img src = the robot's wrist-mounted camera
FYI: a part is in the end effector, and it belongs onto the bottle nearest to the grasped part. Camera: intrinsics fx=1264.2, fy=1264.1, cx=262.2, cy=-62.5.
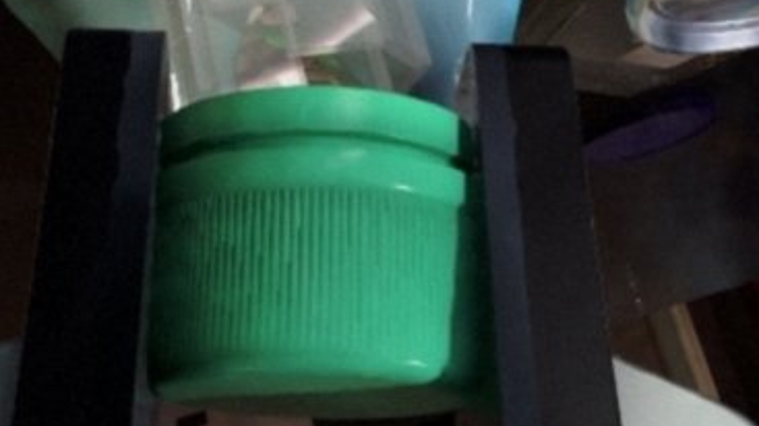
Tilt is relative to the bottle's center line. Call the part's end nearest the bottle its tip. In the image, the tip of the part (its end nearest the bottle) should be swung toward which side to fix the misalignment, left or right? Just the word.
left
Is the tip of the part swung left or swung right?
It's swung right.
